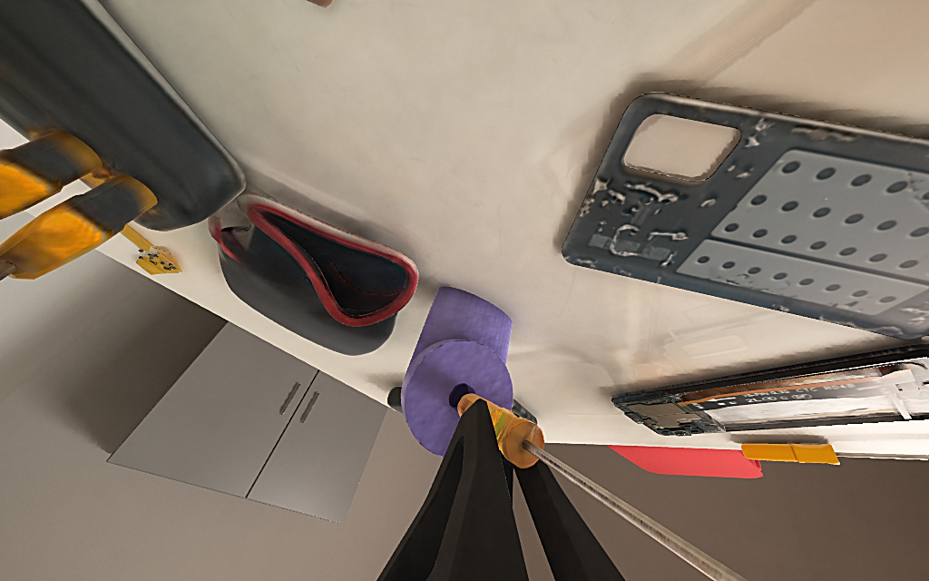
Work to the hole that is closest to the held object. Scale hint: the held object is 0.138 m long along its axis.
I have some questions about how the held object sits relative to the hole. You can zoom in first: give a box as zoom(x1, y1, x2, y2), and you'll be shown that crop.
zoom(410, 350, 510, 450)
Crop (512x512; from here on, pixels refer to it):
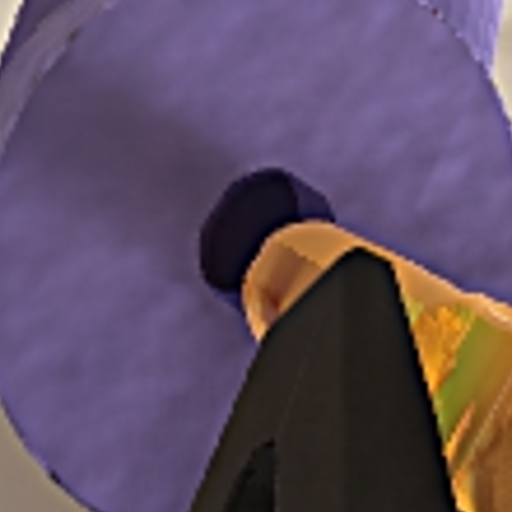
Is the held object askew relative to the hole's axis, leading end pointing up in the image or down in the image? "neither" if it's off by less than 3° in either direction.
neither
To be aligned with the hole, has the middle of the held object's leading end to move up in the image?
Yes
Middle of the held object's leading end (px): (299, 285)
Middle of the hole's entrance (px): (269, 243)
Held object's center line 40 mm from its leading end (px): (493, 415)
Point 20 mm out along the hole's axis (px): (346, 296)
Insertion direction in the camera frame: [-0.32, 0.12, 0.94]
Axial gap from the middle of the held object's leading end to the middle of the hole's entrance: 0.8 mm
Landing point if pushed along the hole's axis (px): (296, 283)
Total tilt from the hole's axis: 1°
